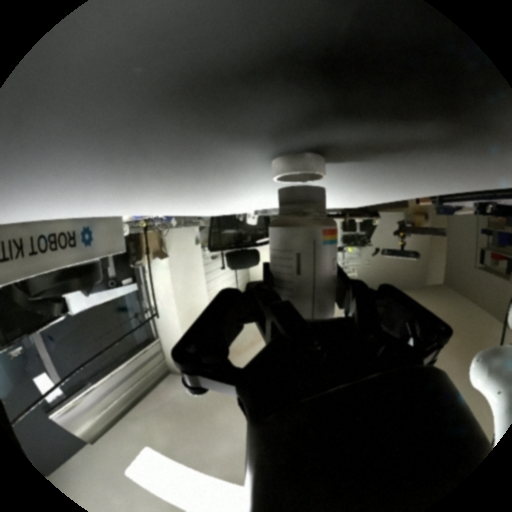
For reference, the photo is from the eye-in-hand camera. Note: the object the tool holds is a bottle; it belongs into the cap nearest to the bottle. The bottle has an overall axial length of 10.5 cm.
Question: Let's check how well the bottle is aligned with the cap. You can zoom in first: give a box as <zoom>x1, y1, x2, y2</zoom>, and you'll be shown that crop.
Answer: <zoom>210, 100, 440, 330</zoom>
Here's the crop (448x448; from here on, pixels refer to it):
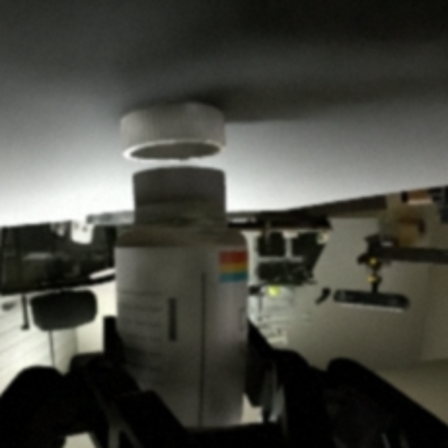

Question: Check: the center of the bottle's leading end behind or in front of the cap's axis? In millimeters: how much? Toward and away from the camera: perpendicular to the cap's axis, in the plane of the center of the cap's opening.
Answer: Unclear from this view: somewhere between 10 mm in front and 7 mm behind. I'd look again from closer, or from another side.

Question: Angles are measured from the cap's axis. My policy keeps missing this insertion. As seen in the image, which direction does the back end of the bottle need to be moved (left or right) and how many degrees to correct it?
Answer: Right, 2 degrees

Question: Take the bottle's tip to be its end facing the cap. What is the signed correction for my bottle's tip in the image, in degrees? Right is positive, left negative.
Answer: -2°

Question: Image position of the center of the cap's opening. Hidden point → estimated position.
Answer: (174, 152)

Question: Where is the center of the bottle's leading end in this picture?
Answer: (178, 174)

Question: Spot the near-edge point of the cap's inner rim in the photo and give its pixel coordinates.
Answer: (173, 142)

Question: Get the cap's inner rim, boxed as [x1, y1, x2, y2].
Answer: [129, 142, 220, 160]

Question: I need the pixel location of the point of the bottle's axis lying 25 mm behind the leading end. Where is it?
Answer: (181, 240)

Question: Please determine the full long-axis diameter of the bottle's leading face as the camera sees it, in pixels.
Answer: 93

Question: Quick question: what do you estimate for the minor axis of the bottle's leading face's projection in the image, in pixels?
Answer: 15

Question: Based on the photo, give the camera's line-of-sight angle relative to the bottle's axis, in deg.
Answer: 81

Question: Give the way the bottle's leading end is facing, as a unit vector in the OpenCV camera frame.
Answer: [-0.04, -0.99, -0.14]

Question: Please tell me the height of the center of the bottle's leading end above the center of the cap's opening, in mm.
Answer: 9

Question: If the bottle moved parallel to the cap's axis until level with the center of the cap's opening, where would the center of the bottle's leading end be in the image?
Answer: (176, 150)
